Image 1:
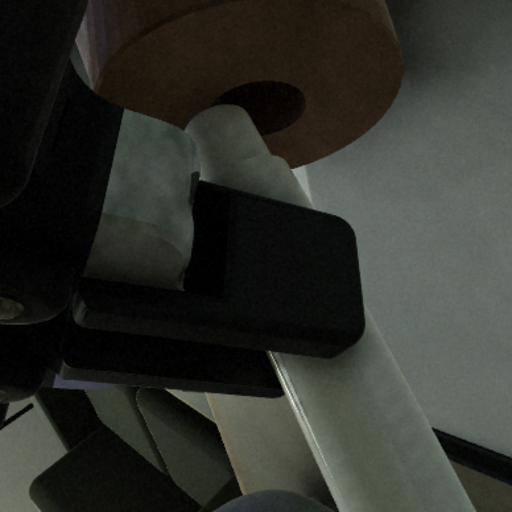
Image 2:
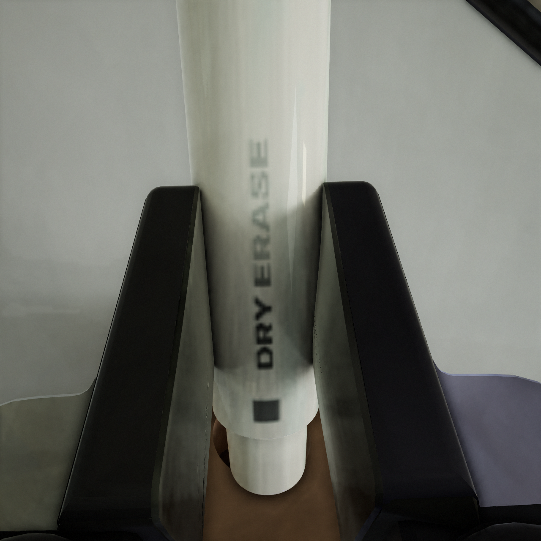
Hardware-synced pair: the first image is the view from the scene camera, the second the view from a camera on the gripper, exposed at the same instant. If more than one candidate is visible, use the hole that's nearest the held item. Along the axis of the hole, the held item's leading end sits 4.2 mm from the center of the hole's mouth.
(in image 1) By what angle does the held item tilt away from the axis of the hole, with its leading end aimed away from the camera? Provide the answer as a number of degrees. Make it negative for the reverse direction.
2
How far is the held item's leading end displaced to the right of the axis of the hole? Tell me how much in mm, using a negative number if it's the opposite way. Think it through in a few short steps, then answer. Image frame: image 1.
Leading end at (215,125), hole at (258,111)
Gap along the axis ≈ 4.2 mm
Pushed straight in, it lands at (211,106)
Its miss has a component of 44.7 px to the left
Scale that way ≈ 5.06 px/mm
Offset = 44.7 / 5.06 = 8.8 mm
Answer: -8.8
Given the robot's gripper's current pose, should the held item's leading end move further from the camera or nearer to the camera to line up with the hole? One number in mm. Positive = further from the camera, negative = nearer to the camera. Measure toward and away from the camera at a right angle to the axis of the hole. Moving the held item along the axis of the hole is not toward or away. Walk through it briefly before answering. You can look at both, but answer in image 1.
Image 1: leading end at (215,125), hole at (258,111)
Image 2: leading end at (267,465), hole at (262,433)
Let g be the gap along the axis, d the offset away from image 1's camera, and s the offset to the right in image 1
s ≈ -8.8 mm
In image 1 it looks 1.0 mm out along the axis: 0.84 g + 0.53 d + 0.03 s = 1.0
In image 2 it looks 2.1 mm across the axis (right is positive): 0.79 d - 0.62 s = 2.1
Solving: g = 4.2 mm, d = -4.2 mm
Answer: 4.2
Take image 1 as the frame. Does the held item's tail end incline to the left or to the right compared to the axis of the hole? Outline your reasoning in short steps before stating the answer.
Leading end at (215,125)
50 mm back along its center line: (334,364)
If it were straight, that would be at (263,391)
The difference has a component of 74.3 px to the right
At about 6.23 px/mm, that's 74.3 / 6.23 = 11.9 mm
Its tail end leans asin(11.9 / 50) = 14° that way, so its leading end points to the left
Answer: Right
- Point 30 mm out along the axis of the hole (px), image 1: (287,248)
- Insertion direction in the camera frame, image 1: [-0.23, -0.92, 0.32]
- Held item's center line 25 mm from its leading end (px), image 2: (264,342)
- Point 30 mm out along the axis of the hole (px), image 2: (284,316)
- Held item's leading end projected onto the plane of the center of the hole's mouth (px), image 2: (264,479)
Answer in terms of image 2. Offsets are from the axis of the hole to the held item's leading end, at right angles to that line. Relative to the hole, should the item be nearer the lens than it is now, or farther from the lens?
Farther
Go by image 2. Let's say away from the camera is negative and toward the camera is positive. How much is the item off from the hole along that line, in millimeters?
+9.6 mm
